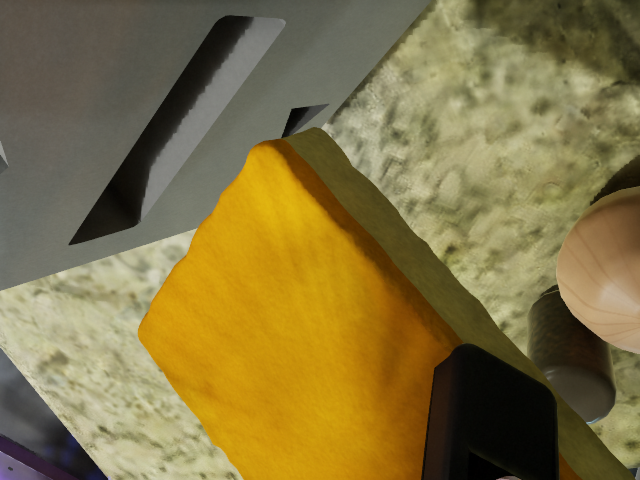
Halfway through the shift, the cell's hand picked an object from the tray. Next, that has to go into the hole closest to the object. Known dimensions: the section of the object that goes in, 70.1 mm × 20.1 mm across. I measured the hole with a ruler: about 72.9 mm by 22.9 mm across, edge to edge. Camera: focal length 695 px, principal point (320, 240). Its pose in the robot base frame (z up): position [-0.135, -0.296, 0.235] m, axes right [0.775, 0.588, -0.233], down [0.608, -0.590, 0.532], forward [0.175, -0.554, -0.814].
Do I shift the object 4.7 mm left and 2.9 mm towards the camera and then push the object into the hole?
Not yet. That move goes the wrong way. Swing the object's tail end 2° left, pivoting on its leading end. Roll it 5° clockwise, as seen from its tail end. Shift the object 4.7 mm right and 2.9 mm towards the camera. Then guide it straight in.
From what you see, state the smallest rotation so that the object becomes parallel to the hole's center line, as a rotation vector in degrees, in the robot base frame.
[1, -1, -2]
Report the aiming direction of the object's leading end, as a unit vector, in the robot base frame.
[-0.91, -0.04, -0.40]
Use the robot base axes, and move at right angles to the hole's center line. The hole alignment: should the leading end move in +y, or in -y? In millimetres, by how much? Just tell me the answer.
+y, 5.5 mm
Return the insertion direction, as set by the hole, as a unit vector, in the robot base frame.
[-0.91, 0.00, -0.42]
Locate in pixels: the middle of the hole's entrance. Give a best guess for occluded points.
(170, 140)
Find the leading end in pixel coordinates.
(213, 232)
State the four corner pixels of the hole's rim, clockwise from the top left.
(218, 15), (290, 18), (137, 226), (66, 247)
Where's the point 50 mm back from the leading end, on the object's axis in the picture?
(358, 410)
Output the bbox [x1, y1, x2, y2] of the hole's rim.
[66, 15, 290, 247]
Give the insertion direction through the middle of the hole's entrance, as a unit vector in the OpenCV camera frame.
[-0.61, -0.77, 0.18]
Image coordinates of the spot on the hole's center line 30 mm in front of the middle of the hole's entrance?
(248, 243)
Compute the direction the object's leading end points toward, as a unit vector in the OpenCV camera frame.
[-0.64, -0.75, 0.19]
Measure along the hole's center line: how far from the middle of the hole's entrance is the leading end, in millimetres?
22.3 mm
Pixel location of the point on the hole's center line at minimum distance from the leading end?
(228, 216)
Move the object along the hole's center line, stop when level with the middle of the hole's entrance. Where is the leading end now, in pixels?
(156, 157)
